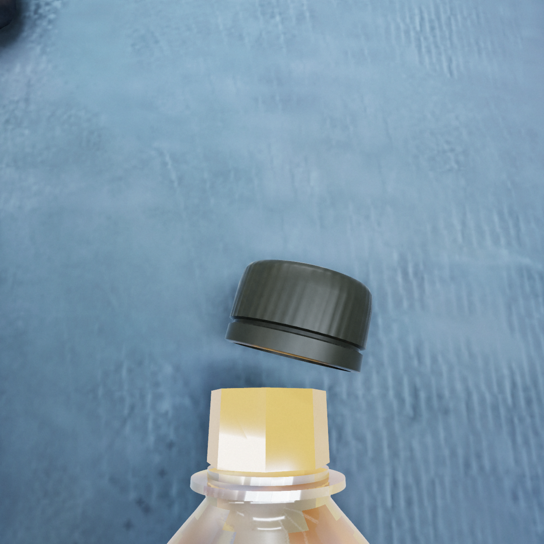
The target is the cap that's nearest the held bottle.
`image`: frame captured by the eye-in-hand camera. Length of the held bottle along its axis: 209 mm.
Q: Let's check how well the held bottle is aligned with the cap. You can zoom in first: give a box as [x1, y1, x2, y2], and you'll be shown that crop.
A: [120, 224, 440, 544]
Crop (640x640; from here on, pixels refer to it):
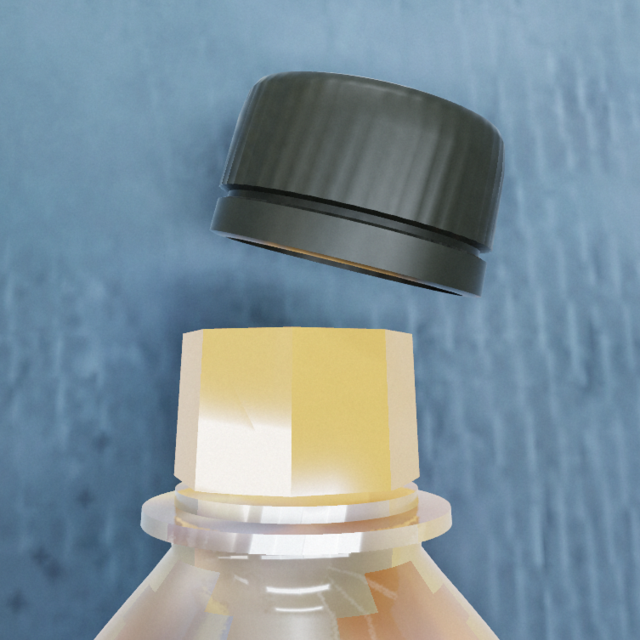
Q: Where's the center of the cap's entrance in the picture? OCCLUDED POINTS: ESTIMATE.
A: (341, 265)
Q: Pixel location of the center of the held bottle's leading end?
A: (297, 333)
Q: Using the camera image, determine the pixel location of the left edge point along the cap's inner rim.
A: (225, 237)
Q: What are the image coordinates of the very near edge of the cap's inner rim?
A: (345, 263)
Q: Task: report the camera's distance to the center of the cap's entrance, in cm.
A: 7.6 cm
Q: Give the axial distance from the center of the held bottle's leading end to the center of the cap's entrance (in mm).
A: 8
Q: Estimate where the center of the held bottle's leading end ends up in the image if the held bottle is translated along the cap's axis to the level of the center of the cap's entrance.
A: (314, 259)
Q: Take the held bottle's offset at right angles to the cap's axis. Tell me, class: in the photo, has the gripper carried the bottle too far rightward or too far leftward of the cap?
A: It has carried it too far leftward.
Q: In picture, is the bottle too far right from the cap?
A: No
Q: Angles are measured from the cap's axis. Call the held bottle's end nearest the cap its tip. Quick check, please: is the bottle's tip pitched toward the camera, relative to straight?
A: No
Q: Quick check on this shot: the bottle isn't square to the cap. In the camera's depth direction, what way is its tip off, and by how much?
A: Away from the camera, 7.1°
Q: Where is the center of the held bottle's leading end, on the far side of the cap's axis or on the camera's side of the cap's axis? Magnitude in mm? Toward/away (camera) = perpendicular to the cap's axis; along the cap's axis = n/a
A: Unclear from this view: probably between 4 mm to the camera's side and 11 mm to the far side. I'd look again from closer, or from another side.
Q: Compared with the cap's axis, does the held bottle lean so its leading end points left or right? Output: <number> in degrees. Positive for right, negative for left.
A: -13.9
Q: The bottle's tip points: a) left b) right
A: a
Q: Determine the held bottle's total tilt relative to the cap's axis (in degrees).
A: 15.6
